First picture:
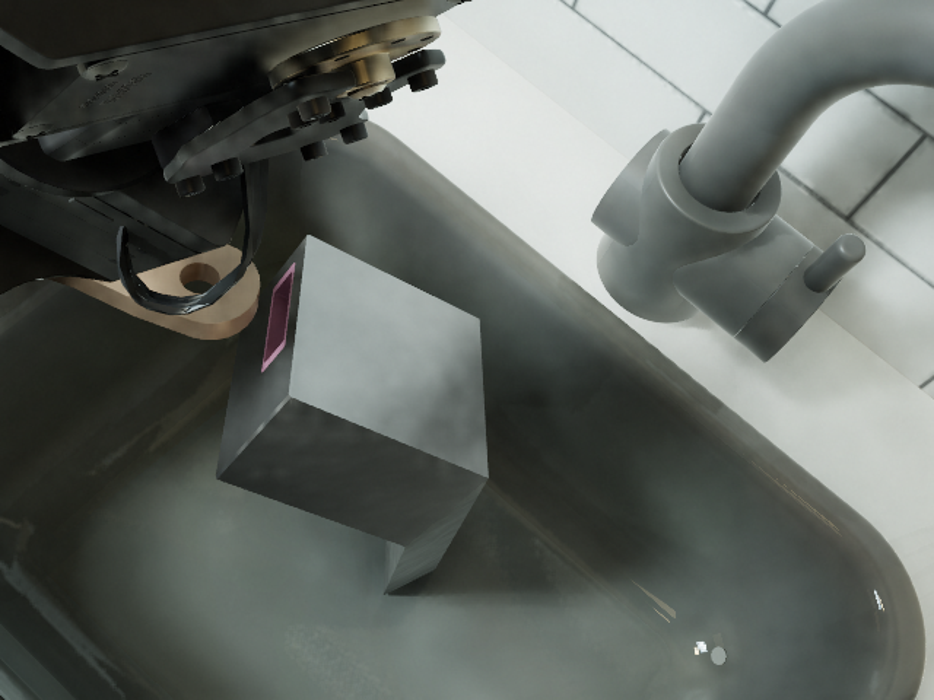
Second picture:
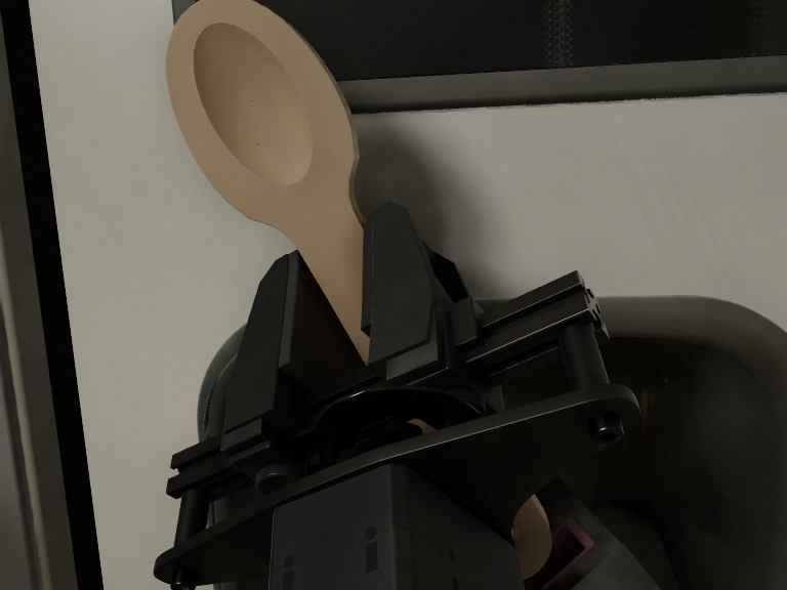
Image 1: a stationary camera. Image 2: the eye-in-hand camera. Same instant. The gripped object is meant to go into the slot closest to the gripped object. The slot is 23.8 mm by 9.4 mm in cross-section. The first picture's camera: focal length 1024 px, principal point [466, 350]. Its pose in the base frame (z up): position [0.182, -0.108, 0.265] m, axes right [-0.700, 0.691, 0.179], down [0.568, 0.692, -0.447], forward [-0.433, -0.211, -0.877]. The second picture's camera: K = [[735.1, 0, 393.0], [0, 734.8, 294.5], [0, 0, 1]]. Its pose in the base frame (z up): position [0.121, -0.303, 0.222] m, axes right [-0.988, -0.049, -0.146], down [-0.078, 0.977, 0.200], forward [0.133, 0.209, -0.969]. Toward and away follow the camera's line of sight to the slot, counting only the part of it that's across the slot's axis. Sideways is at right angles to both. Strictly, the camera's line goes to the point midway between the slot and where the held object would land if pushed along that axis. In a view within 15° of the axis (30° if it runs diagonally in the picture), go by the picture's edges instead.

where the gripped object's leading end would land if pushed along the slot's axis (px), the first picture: [284, 317]
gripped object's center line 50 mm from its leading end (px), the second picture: [427, 402]
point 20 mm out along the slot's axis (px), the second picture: [503, 527]
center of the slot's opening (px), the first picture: [278, 315]
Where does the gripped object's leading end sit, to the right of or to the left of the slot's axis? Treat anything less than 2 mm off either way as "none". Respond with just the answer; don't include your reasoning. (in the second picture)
left
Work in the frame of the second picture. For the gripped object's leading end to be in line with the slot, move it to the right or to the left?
right
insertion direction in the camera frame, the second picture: [0.56, 0.67, 0.49]
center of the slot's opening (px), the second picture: [541, 567]
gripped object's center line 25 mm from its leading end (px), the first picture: [150, 271]
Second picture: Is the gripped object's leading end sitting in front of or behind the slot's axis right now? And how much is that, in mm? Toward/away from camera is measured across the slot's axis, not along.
in front, 2.9 mm
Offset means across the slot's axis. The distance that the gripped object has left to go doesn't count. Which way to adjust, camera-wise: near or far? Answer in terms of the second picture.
Far.
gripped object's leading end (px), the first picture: [256, 304]
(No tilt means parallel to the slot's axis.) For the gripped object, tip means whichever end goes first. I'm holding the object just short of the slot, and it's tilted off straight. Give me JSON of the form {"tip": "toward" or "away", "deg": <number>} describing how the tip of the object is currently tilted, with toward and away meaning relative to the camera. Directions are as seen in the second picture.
{"tip": "toward", "deg": 19}
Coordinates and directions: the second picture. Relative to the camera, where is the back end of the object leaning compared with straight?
Away from the camera
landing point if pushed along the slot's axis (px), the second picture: [538, 583]
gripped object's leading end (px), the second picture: [525, 570]
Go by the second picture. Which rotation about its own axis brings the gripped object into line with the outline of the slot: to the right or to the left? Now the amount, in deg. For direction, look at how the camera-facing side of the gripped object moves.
right, 16 deg
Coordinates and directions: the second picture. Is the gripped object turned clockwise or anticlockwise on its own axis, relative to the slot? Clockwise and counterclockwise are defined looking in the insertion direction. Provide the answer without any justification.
clockwise
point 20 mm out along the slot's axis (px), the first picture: [201, 280]
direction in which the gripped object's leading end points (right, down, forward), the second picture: [0.49, 0.86, 0.15]
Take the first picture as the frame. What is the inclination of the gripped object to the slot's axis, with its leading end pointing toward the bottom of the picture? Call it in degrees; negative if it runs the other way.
-7
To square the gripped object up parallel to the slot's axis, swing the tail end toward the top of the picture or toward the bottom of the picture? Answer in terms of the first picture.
up
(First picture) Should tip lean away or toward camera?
away
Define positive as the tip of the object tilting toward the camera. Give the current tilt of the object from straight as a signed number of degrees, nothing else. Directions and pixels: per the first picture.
21
